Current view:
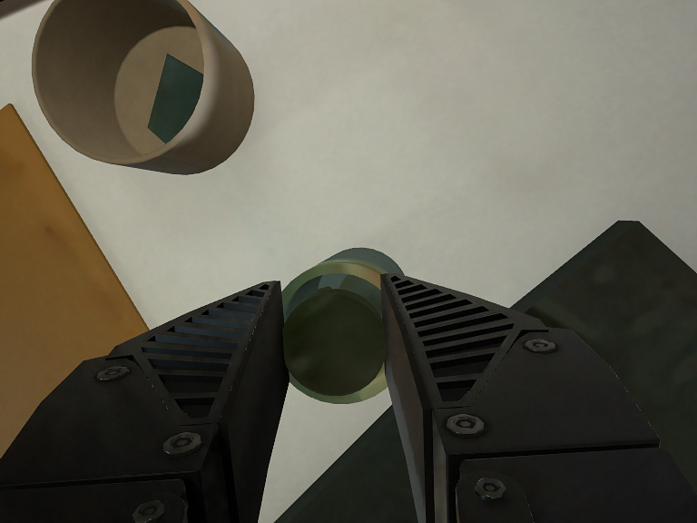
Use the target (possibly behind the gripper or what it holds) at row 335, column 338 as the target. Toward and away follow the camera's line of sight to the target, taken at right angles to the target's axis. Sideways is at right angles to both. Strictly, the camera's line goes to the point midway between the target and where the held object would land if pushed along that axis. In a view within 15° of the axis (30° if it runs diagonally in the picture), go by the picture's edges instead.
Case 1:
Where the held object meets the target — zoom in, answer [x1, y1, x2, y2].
[230, 220, 470, 460]
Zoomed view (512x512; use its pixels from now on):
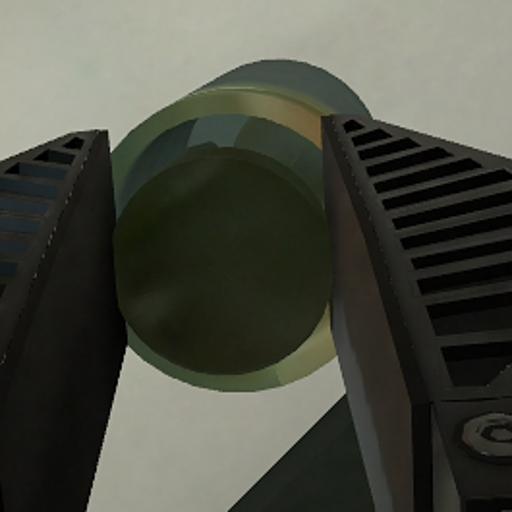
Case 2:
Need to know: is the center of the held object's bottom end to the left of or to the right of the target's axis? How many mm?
left, 0.1 mm
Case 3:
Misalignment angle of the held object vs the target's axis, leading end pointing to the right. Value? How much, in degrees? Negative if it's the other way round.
-2
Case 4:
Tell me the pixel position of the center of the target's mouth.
x=231, y=245
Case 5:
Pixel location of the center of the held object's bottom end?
x=226, y=251
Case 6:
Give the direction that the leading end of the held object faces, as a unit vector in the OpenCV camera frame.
[0.10, -0.15, 0.98]
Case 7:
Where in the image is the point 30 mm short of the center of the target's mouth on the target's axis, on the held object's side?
x=191, y=316
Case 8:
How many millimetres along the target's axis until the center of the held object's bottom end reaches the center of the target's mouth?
4.4 mm
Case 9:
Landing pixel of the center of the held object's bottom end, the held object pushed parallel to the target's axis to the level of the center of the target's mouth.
x=231, y=243
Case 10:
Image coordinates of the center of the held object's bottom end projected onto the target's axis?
x=226, y=253
